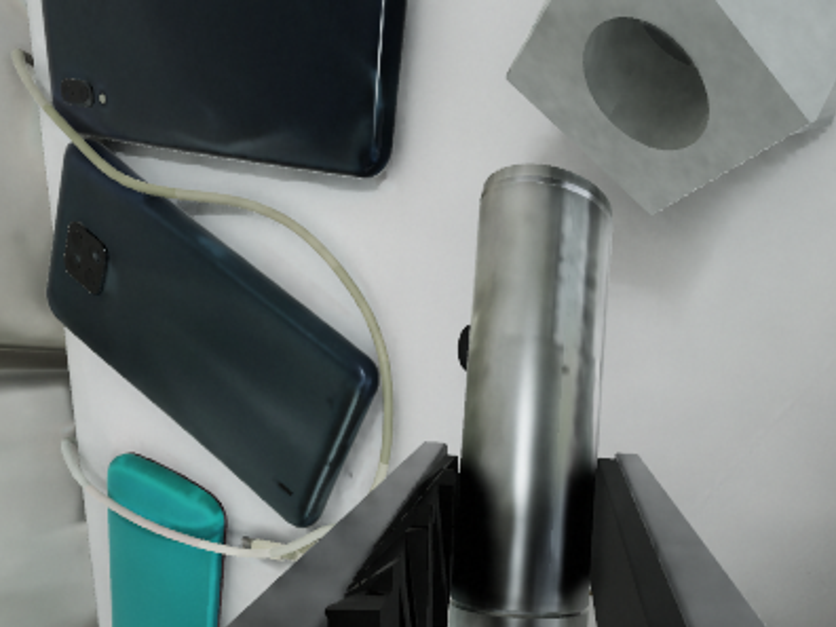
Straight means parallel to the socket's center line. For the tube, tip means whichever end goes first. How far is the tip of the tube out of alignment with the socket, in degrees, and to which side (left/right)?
21.3 degrees, left

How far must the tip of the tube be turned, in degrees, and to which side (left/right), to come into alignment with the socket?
21.3 degrees, right

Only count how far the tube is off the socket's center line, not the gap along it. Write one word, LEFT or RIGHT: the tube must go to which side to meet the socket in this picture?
RIGHT

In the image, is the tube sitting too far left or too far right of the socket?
Left
